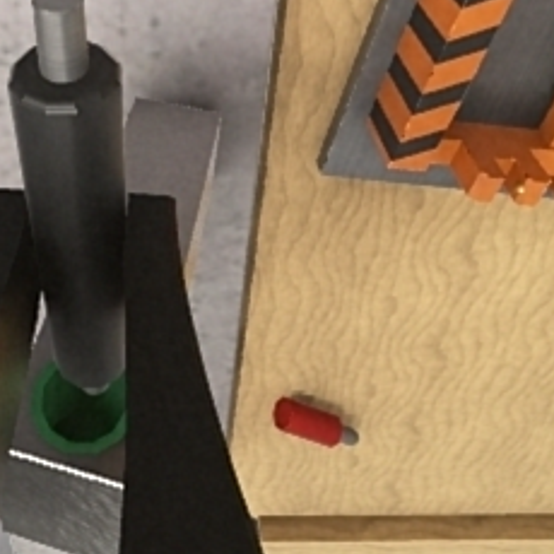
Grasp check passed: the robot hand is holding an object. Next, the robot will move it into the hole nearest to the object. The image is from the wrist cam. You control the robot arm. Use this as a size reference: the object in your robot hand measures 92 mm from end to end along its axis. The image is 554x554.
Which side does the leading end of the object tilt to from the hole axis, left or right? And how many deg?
right, 3.1°
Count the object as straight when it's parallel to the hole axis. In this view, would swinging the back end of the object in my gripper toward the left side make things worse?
Yes
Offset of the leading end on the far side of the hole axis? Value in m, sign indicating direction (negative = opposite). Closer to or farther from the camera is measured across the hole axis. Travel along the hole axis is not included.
-0.0006
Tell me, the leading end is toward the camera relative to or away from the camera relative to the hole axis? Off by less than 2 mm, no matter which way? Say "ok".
ok
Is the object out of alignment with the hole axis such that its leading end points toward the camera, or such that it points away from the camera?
away
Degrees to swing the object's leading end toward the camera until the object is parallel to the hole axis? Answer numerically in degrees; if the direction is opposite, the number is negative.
+6.0
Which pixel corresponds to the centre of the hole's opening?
[83, 399]
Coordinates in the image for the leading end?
[95, 379]
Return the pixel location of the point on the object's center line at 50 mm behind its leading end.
[79, 223]
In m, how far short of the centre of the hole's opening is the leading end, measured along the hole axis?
0.0080 m
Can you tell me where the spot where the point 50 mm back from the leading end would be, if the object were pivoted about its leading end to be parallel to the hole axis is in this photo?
[97, 195]
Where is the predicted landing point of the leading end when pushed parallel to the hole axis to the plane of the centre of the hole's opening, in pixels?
[94, 402]
